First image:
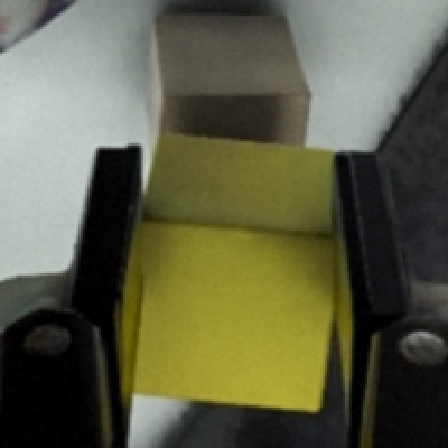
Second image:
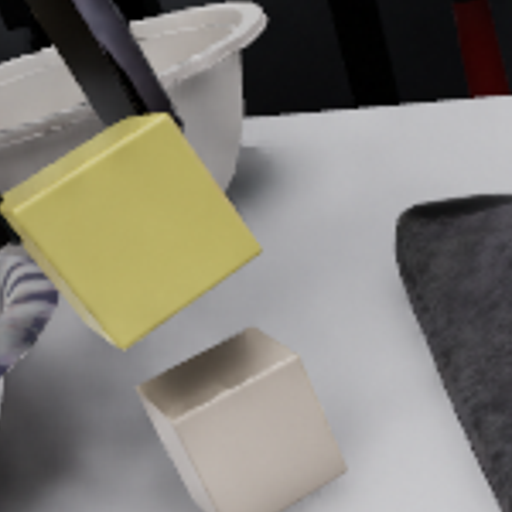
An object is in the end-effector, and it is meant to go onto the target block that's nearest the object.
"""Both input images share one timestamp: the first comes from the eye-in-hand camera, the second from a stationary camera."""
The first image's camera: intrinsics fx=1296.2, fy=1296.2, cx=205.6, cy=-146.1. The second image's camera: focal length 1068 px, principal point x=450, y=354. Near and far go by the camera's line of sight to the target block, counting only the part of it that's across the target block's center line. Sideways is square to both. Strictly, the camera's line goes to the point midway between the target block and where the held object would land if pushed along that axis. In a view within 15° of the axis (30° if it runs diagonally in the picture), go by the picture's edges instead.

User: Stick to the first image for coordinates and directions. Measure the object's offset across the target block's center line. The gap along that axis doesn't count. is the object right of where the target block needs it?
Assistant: no
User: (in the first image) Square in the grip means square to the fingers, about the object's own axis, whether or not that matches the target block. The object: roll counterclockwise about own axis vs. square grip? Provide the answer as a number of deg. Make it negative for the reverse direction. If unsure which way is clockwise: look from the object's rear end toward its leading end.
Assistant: -6.0
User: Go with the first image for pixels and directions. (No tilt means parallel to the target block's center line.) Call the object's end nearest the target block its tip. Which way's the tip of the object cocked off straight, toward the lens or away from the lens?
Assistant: Away
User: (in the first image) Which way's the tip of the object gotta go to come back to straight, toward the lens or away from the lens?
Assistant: Toward
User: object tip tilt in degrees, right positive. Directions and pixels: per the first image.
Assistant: 6.7
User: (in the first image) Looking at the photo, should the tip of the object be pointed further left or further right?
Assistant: It should be pointed further left.
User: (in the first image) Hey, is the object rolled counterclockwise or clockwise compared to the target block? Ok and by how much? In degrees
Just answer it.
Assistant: Clockwise, 1.2°
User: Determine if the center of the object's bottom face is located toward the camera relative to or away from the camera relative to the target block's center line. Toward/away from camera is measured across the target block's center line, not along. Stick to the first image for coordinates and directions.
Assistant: Away
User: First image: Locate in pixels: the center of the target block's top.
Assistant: x=232, y=146
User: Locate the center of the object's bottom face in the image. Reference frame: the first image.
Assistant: x=237, y=220
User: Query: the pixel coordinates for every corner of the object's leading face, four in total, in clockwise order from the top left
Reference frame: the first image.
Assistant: x=156, y=130, x=336, y=148, x=317, y=306, x=141, y=289
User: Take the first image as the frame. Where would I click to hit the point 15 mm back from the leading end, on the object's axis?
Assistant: x=237, y=268
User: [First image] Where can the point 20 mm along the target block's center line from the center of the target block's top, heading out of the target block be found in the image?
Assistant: x=251, y=217
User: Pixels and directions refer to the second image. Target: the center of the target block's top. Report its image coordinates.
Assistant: x=214, y=369
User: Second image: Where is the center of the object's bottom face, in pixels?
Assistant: x=173, y=291
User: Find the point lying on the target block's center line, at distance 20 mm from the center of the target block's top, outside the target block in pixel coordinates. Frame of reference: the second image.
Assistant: x=175, y=276
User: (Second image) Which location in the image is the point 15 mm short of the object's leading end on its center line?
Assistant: x=125, y=222
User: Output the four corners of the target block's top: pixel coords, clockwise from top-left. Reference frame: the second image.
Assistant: x=131, y=386, x=252, y=323, x=300, y=351, x=171, y=422
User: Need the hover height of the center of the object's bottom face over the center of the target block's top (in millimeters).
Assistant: 18.3 mm
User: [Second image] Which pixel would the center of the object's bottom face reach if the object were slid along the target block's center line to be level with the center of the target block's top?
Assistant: x=210, y=376
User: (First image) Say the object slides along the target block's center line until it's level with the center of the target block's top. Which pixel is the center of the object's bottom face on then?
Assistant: x=222, y=155
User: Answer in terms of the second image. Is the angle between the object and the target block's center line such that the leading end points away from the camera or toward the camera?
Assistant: Toward
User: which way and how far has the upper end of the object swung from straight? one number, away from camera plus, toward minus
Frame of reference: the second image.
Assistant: +5.9°
